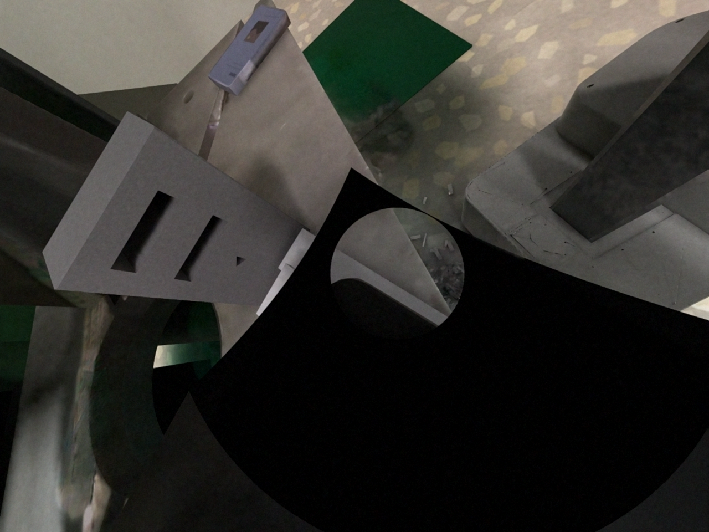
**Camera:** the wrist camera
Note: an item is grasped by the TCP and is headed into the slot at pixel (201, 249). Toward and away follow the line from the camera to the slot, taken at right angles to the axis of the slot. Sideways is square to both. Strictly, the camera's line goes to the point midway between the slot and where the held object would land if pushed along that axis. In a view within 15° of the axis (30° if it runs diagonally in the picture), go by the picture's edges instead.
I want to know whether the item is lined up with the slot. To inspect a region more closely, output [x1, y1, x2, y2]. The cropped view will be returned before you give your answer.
[120, 160, 310, 350]
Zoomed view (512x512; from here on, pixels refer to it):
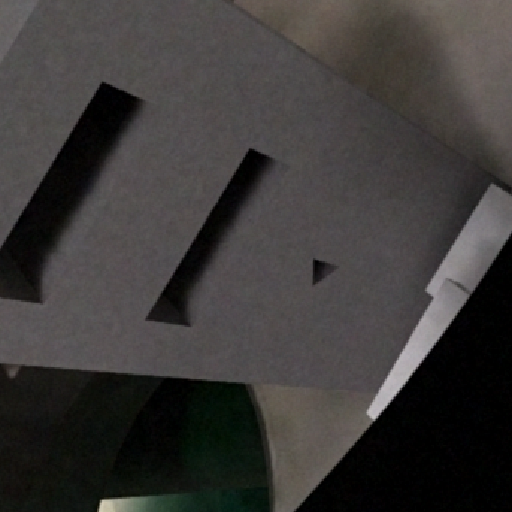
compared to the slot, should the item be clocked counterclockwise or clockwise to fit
clockwise
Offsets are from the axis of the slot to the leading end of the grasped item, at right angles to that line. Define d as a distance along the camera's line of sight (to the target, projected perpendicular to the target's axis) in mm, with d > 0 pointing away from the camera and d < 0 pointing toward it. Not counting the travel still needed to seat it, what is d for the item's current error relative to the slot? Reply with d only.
27
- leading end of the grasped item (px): (412, 346)
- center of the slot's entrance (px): (219, 240)
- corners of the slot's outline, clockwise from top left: (249, 147), (290, 165), (191, 327), (144, 320)
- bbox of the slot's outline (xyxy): [144, 147, 290, 327]
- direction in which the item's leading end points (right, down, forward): [-0.77, -0.49, 0.42]
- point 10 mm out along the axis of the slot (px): (242, 262)
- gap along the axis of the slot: 34 mm
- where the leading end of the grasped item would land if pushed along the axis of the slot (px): (331, 276)
